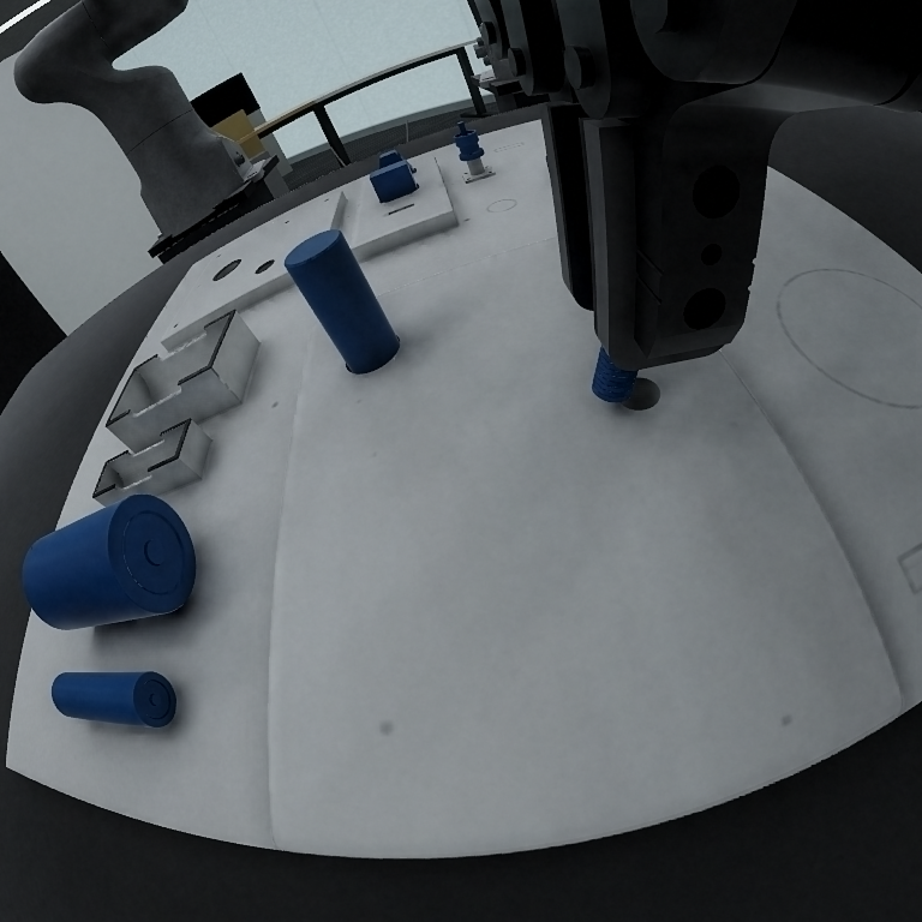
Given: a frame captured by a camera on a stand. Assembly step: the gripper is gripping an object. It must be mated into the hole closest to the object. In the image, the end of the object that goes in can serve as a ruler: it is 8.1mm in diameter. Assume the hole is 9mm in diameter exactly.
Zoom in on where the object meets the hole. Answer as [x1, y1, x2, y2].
[550, 330, 690, 470]
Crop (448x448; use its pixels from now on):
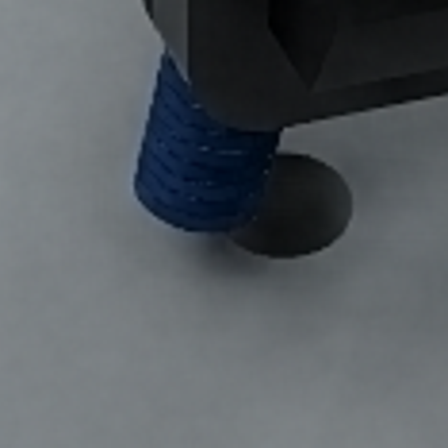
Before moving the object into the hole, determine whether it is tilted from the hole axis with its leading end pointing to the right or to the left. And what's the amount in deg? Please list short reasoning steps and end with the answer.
Leading end at (196,190)
10 mm back along its center line: (230,62)
If it were straight, that would be at (184,69)
The difference has a component of 46.5 px to the right
At about 17.09 px/mm, that's 46.5 / 17.09 = 2.7 mm
Its rear end leans asin(2.7 / 10) = 16° that way, so its leading end points to the left
Final answer: Left, 16°
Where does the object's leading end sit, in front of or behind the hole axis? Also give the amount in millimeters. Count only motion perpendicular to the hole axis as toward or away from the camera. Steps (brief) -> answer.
Leading end at (196,190), hole at (283,202)
Gap along the axis ≈ 3.4 mm
Pushed straight in, it lands at (199,227)
Its miss has a component of 21.8 px toward the viewer
Scale that way ≈ 11.58 px/mm
Offset = 21.8 / 11.58 = 1.9 mm
Final answer: In front, 1.9 mm
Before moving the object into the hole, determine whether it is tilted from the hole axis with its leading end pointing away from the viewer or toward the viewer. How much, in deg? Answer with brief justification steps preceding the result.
If it were straight, the object would be seen about 44° from end-on
It's seen about 50° from end-on
Its rear end leans 50 - 44 = 6° away from the viewer, so its leading end points toward the viewer
Final answer: Toward, 6°
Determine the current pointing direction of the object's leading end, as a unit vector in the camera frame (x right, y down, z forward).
[0.02, 0.63, 0.78]
